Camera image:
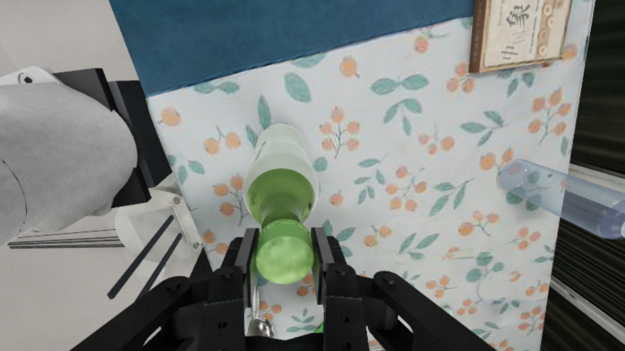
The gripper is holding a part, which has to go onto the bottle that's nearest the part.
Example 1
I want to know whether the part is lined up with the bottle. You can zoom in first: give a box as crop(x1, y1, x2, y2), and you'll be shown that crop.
crop(220, 170, 330, 280)
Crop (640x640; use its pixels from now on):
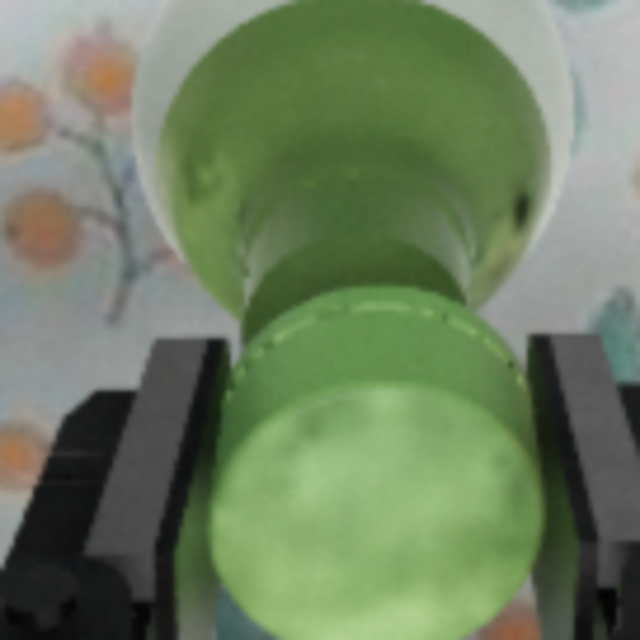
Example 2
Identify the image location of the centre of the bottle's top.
[357, 336]
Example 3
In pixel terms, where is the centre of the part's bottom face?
[377, 421]
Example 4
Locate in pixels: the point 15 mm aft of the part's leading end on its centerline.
[378, 519]
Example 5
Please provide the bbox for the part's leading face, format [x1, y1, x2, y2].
[219, 284, 531, 549]
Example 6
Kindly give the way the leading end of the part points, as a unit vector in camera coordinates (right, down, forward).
[-0.10, -0.34, 0.93]
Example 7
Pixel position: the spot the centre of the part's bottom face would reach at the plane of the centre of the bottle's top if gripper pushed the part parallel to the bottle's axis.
[374, 319]
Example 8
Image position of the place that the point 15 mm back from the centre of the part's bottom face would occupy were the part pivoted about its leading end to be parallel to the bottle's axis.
[380, 519]
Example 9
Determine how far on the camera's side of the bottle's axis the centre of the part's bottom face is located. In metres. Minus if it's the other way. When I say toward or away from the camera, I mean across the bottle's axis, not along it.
0.0021
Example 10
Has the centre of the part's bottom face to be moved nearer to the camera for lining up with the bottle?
No
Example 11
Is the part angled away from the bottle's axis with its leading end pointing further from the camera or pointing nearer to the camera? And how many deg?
0°
